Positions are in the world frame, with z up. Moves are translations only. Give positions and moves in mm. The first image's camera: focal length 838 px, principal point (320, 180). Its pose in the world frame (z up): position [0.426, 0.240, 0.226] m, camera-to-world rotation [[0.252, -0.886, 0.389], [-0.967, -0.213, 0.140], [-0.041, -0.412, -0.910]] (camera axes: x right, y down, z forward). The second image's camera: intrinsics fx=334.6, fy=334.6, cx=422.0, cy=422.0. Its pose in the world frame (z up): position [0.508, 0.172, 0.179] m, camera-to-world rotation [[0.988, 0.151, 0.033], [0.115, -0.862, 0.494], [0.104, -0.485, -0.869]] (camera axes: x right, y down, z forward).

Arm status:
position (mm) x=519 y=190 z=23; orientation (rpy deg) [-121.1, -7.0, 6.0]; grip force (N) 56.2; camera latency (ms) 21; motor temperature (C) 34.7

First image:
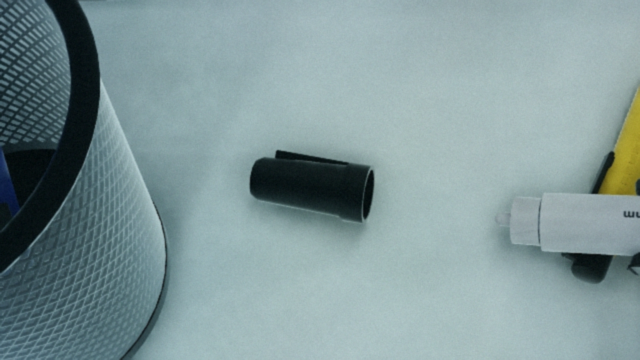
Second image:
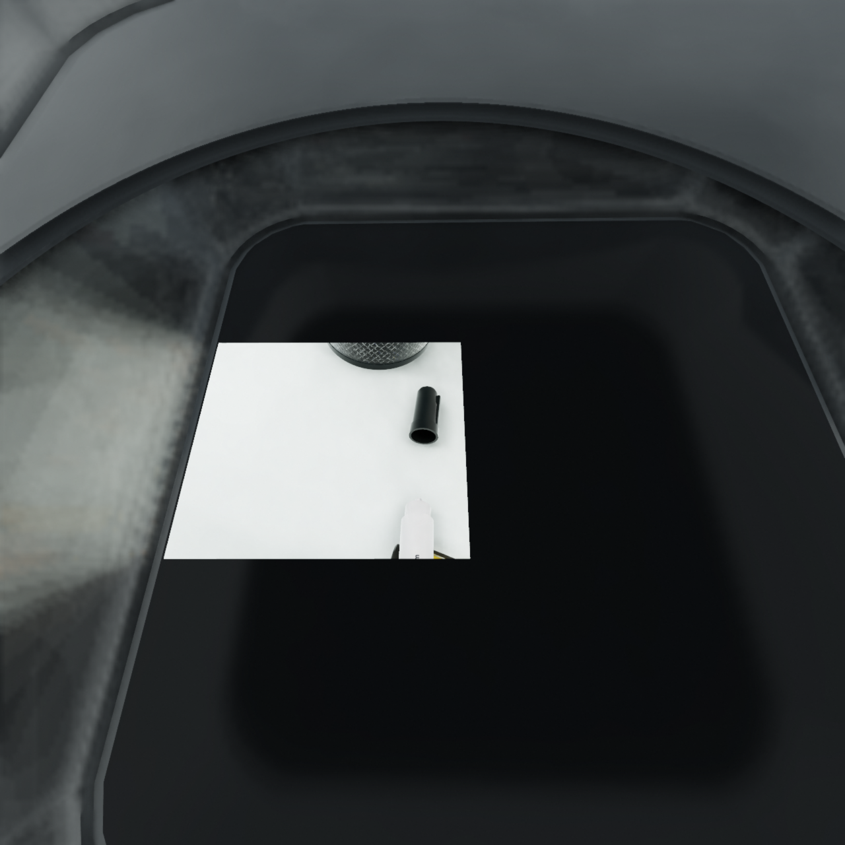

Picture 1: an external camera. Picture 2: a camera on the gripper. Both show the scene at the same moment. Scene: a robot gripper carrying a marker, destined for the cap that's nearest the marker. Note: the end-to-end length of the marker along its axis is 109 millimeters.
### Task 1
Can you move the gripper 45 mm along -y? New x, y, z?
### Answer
x=519 y=145 z=23
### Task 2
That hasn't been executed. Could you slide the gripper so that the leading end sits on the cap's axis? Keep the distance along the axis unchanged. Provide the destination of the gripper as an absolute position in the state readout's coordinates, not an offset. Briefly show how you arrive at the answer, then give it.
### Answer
Now at x=519 y=190 z=23
Move by x=-1 y=1 z=5
x: 519 - 1 = 518
y: 190 + 1 = 191
z: 23 + 5 = 28
Answer: x=518 y=191 z=28
